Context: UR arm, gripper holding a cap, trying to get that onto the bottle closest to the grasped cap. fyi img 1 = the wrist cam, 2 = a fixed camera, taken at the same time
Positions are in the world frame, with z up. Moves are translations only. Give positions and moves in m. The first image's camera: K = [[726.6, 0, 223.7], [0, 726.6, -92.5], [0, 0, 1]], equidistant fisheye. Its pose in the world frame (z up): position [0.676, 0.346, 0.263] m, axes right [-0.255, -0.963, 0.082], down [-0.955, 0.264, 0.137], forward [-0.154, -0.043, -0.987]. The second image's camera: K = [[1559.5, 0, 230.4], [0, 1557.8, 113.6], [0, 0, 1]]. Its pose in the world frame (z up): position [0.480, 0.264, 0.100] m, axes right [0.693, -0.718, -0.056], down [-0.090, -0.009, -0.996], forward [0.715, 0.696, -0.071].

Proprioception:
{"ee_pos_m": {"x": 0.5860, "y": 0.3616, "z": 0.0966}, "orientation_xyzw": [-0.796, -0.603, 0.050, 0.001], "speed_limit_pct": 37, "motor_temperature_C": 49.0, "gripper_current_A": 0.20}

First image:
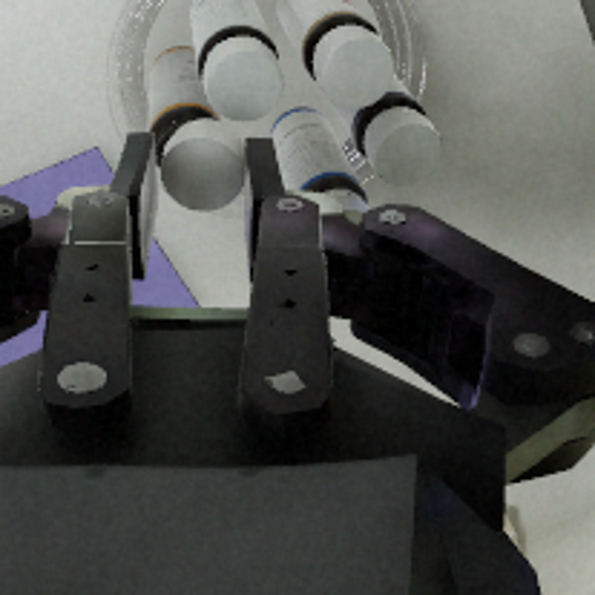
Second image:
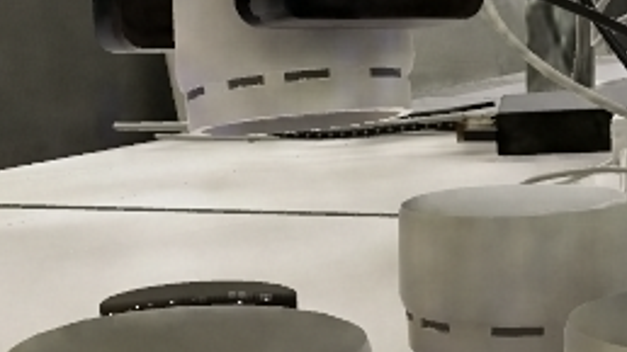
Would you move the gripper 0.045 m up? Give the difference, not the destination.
{"x": 0.0000, "y": 0.0000, "z": 0.0450}
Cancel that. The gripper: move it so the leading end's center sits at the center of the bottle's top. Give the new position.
{"x": 0.5782, "y": 0.3684, "z": 0.0810}
